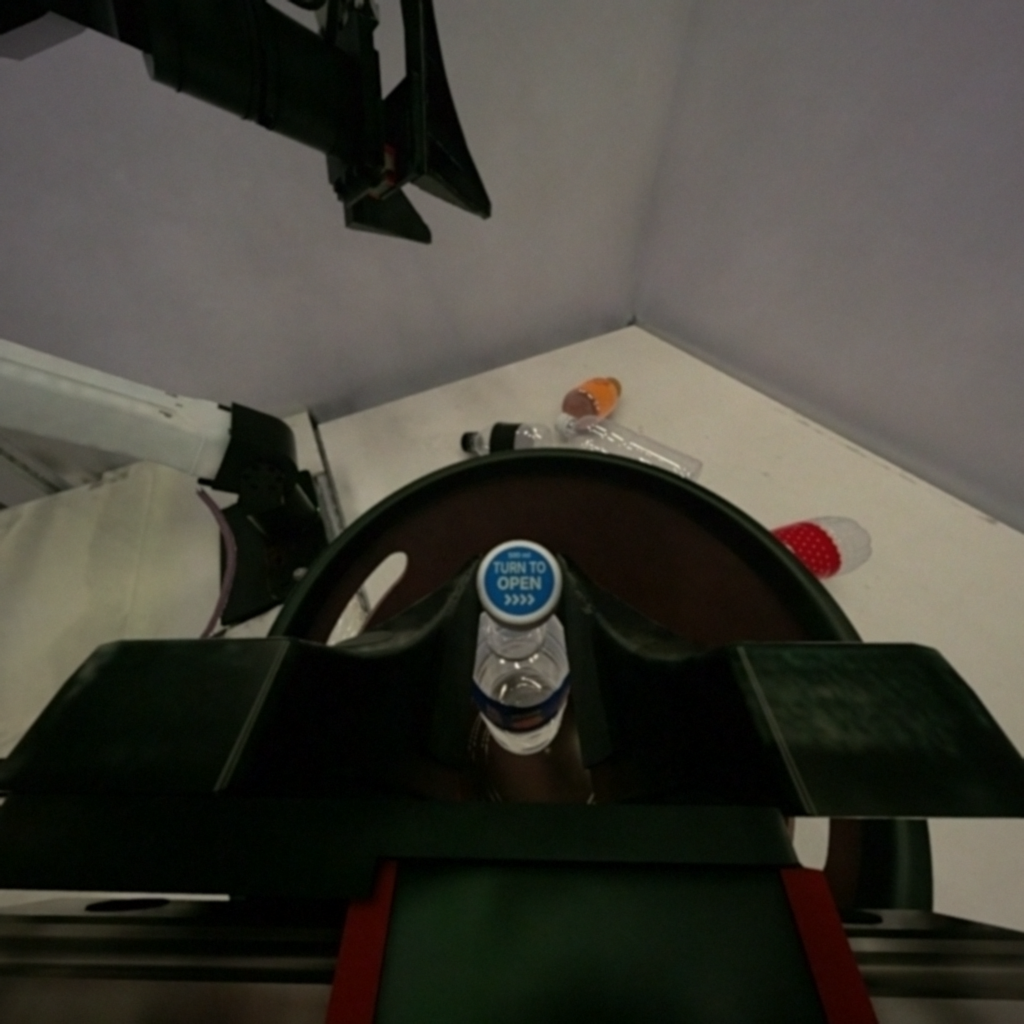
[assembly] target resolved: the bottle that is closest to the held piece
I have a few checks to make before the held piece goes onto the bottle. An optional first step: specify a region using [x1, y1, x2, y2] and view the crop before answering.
[440, 530, 620, 710]
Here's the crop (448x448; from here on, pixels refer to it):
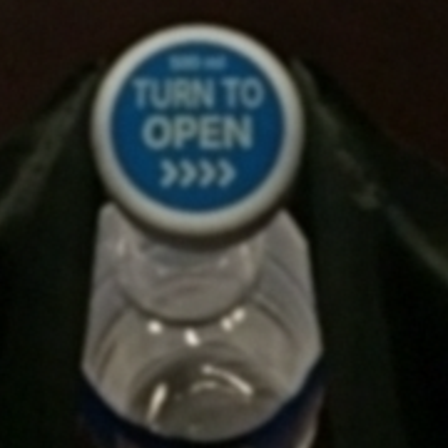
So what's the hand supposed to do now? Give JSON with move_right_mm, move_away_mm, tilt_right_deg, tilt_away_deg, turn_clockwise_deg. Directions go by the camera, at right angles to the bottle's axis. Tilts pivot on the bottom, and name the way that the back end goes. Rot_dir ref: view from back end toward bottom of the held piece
{"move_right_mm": -3.7, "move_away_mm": 4.2, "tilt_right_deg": 1, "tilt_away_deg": 14, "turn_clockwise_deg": 0}
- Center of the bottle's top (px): [183, 210]
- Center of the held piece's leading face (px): [199, 149]
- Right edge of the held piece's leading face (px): [299, 139]
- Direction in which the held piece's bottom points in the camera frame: [0.05, 0.44, 0.90]
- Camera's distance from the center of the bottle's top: 17.3 cm
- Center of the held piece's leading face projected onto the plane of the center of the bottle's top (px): [205, 229]
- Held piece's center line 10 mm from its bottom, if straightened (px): [197, 116]
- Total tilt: 14 deg
